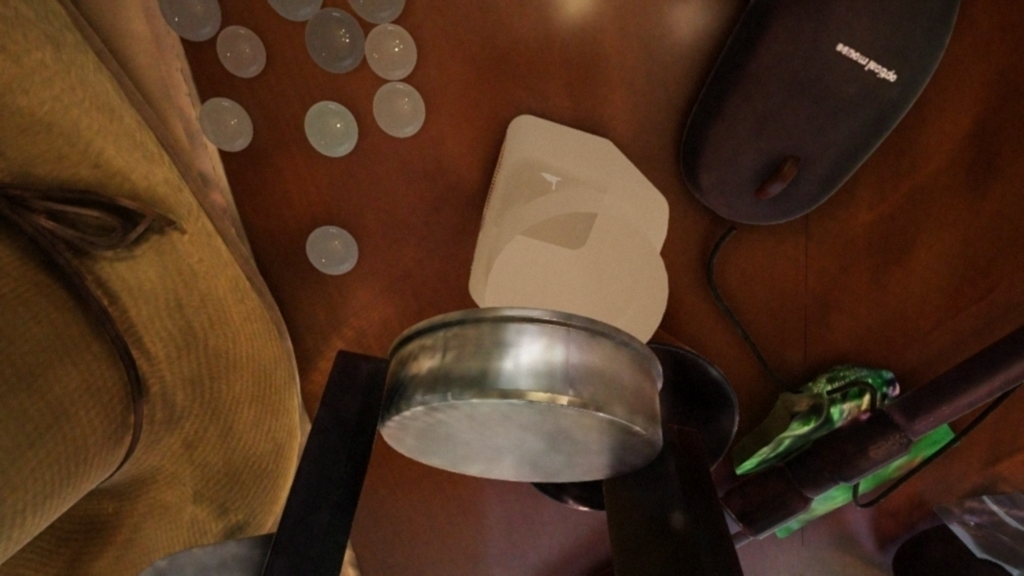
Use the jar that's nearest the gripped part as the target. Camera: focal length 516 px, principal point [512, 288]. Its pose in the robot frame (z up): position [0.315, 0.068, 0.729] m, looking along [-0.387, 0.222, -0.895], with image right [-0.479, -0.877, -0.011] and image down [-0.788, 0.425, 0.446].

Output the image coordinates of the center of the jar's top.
[575, 300]
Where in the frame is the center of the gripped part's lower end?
[522, 375]
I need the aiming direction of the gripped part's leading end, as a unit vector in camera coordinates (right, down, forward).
[0.08, -0.84, 0.54]
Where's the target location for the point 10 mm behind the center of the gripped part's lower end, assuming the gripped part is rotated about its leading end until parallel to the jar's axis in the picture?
[523, 416]
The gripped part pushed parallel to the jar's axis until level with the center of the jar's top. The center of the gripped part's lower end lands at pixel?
[521, 302]
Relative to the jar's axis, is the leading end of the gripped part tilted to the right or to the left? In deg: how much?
right, 8°
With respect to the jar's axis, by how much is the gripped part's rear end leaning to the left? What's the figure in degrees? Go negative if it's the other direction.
8
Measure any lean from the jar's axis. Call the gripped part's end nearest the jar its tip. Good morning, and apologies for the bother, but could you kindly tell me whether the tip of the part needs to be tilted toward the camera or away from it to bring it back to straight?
Away
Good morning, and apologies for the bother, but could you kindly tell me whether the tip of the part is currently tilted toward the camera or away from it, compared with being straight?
Toward
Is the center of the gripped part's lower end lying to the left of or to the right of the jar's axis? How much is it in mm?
left, 11.2 mm
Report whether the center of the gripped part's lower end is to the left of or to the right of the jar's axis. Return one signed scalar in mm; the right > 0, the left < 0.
-11.2
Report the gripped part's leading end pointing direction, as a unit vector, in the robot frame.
[0.41, -0.30, -0.86]
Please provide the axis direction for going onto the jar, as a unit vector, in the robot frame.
[0.00, 0.00, -1.00]
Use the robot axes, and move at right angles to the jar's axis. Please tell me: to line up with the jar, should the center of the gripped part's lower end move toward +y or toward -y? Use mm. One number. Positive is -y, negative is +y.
10.1
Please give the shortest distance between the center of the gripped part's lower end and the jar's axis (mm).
11.2 mm
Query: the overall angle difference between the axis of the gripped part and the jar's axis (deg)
31°
